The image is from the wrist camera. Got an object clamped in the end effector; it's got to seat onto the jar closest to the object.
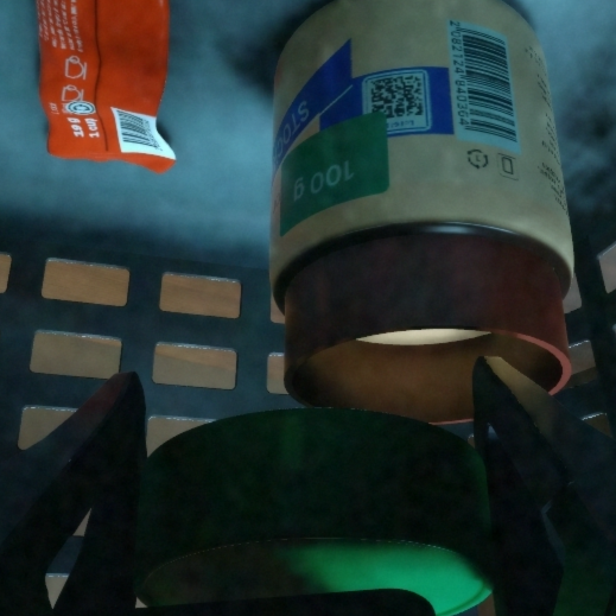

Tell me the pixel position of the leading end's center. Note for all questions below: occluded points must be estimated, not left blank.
(314, 482)
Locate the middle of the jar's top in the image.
(425, 382)
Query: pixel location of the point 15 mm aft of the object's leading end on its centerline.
(314, 560)
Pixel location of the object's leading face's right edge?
(484, 476)
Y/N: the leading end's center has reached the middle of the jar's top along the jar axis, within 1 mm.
no
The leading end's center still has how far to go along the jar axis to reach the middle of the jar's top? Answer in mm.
21.5 mm
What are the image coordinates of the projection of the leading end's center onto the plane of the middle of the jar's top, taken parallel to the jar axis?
(314, 378)
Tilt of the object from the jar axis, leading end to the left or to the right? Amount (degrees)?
1.3° left
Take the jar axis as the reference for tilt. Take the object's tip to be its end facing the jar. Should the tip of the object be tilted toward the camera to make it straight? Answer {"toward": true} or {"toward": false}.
{"toward": true}
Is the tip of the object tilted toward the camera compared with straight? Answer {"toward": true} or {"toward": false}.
{"toward": false}
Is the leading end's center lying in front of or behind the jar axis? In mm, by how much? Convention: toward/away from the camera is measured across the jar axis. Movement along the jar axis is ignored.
4.2 mm in front
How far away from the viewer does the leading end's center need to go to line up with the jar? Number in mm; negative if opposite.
4.2
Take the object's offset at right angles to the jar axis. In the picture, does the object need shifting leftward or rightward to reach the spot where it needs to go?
It needs shifting rightward.
